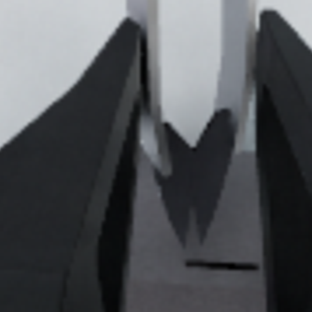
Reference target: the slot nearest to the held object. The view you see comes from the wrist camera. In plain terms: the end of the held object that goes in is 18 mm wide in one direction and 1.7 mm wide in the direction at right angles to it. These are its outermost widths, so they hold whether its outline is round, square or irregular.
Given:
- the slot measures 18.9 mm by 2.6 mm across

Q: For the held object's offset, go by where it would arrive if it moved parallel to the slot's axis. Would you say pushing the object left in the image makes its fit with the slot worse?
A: Yes

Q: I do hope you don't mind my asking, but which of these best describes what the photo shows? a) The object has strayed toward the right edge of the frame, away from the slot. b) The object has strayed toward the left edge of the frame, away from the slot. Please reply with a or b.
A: b

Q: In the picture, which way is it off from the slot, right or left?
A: left

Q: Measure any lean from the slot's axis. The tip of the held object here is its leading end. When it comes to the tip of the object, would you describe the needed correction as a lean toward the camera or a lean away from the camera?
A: Toward

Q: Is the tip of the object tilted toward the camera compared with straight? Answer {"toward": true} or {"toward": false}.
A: {"toward": false}

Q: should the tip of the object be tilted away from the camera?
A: no

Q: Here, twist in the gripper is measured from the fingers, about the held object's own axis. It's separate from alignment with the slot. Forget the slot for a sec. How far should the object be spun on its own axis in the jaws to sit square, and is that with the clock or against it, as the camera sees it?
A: 21 degrees with the clock

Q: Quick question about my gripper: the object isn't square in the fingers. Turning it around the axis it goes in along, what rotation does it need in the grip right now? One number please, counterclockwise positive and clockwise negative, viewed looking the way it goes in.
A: -21°

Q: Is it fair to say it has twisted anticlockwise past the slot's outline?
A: Yes

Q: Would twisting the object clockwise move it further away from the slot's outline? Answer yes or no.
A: No
